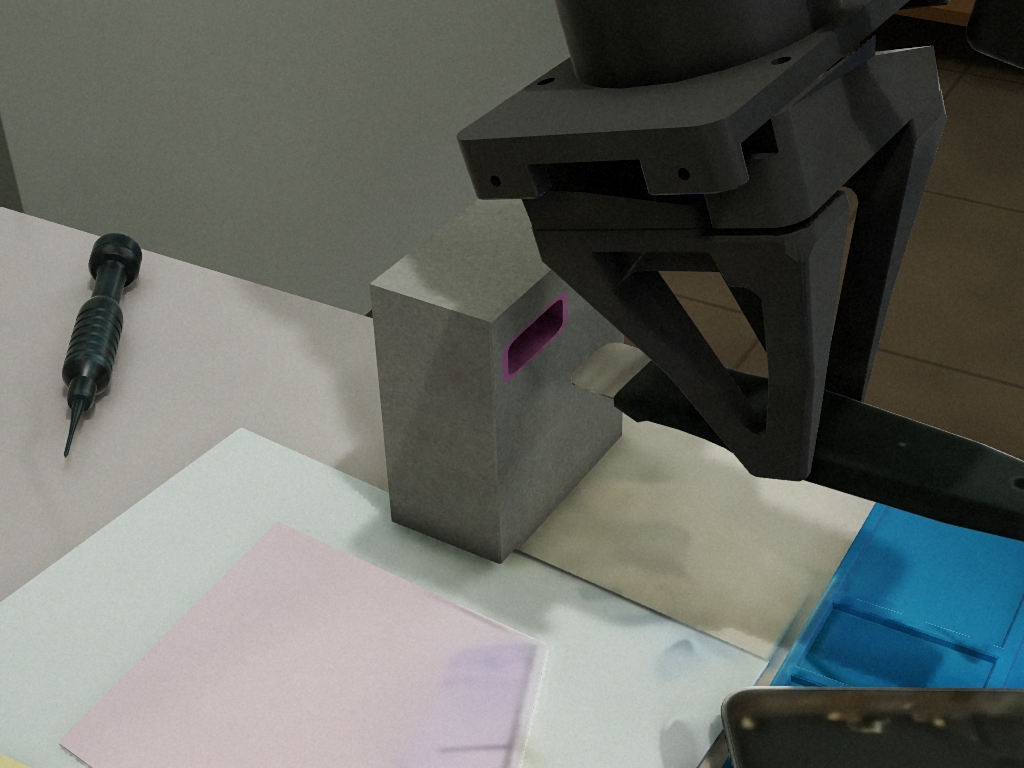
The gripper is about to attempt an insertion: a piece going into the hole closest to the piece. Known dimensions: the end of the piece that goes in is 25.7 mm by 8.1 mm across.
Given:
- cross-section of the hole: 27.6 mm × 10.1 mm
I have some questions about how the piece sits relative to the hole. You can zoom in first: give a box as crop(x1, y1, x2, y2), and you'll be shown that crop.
crop(360, 50, 940, 630)
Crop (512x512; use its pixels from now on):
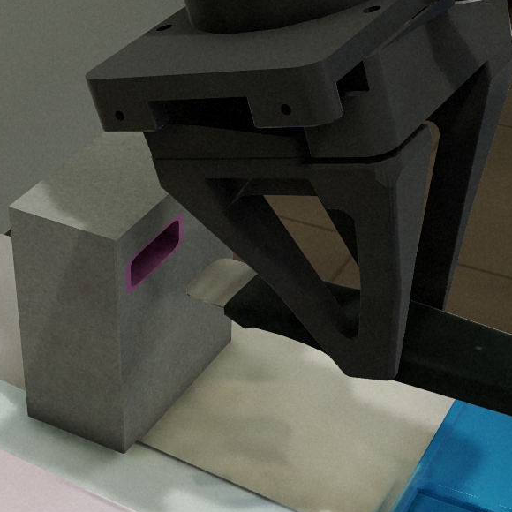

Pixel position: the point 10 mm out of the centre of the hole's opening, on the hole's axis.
(184, 262)

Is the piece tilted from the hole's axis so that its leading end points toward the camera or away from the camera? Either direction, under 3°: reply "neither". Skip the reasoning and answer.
Away

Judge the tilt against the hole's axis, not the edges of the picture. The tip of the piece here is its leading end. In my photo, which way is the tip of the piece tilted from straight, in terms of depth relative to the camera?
Away from the camera

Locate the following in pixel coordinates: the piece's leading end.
(199, 273)

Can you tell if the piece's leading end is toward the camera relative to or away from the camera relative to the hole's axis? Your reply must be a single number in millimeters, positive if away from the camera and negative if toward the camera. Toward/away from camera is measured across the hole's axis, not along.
0.8

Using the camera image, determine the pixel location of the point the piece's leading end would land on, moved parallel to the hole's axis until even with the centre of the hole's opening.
(154, 259)

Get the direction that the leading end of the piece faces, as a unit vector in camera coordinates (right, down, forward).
[-0.80, -0.28, 0.53]

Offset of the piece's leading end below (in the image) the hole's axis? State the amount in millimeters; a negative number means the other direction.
1.9

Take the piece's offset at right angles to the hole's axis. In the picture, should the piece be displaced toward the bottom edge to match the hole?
No

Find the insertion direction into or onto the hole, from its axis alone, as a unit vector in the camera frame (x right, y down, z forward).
[-0.85, -0.29, 0.44]

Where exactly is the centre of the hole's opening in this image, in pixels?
(155, 252)
